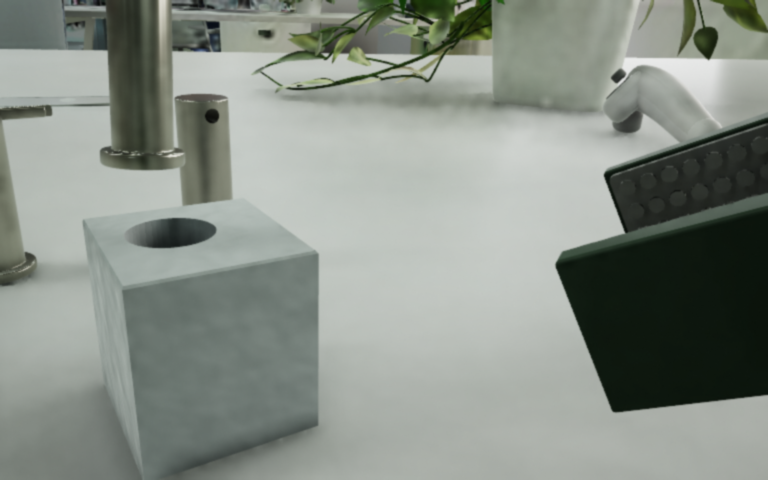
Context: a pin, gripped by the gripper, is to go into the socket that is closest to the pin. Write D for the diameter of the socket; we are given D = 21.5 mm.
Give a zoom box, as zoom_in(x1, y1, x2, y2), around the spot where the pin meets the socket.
zoom_in(0, 0, 370, 370)
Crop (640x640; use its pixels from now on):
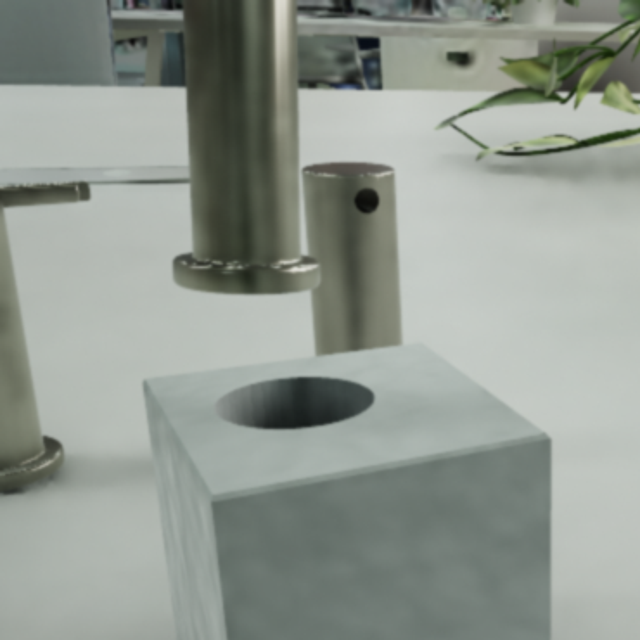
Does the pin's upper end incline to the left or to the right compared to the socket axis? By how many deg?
right, 4°
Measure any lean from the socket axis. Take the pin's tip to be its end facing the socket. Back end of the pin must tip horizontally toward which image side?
Left
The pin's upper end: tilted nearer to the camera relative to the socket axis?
no
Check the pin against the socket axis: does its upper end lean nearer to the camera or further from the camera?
further
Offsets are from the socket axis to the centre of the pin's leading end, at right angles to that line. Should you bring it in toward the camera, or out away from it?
Out away from it
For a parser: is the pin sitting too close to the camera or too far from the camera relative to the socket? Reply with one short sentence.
It is too close to the camera.
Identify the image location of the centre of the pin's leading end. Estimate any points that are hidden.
[248, 284]
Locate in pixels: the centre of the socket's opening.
[296, 401]
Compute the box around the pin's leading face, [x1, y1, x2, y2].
[173, 274, 320, 295]
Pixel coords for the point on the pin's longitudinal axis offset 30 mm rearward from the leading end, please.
[241, 48]
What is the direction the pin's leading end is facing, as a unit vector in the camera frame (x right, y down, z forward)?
[-0.07, 0.97, 0.25]
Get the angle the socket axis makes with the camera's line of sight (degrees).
70°
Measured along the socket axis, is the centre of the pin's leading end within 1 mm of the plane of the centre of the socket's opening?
no
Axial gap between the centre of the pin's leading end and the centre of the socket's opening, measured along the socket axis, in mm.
17 mm
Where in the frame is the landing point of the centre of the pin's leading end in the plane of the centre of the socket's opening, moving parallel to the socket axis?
[260, 407]
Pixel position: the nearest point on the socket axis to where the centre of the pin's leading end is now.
[285, 280]
